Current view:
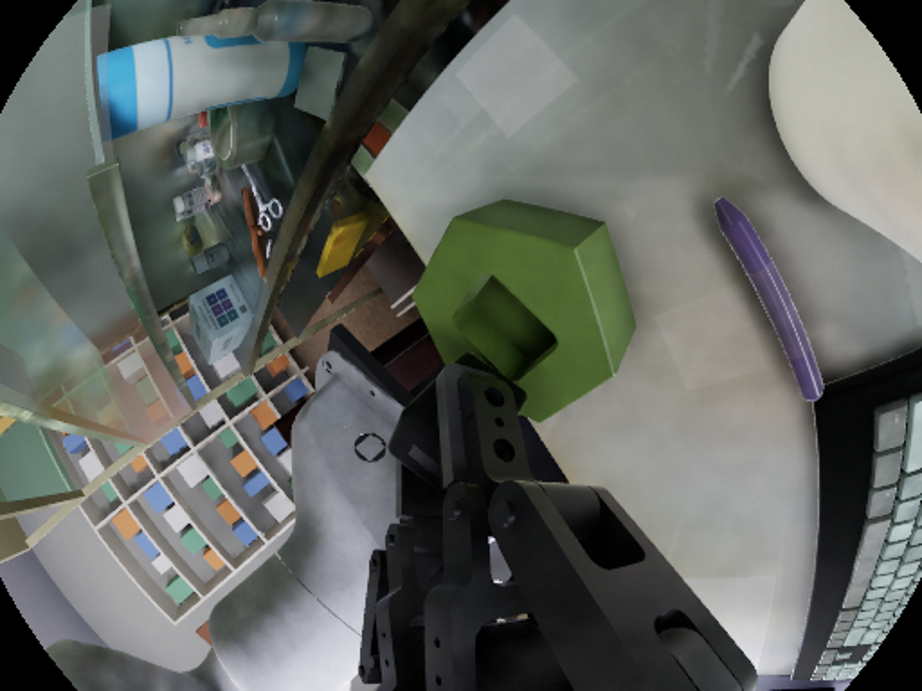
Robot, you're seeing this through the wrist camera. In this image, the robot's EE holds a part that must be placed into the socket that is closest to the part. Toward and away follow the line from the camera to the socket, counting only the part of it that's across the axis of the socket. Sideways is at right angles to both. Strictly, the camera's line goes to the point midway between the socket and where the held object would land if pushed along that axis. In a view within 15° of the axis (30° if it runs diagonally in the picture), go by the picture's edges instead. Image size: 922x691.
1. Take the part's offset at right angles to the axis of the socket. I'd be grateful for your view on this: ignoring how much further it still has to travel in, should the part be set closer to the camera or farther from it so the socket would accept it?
closer
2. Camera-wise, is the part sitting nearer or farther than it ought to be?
farther
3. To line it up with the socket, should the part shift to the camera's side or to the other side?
the camera's side
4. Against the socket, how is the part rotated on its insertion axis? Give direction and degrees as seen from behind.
Anticlockwise 10.3°
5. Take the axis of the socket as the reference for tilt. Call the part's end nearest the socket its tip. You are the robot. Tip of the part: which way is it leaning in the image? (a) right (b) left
b
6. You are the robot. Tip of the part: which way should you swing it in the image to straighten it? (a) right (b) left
a
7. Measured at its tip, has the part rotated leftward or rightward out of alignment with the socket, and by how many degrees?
Leftward, 2.6°
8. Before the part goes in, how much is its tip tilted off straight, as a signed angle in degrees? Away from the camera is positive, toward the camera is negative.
+10.2°
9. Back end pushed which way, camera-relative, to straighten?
Away from the camera.
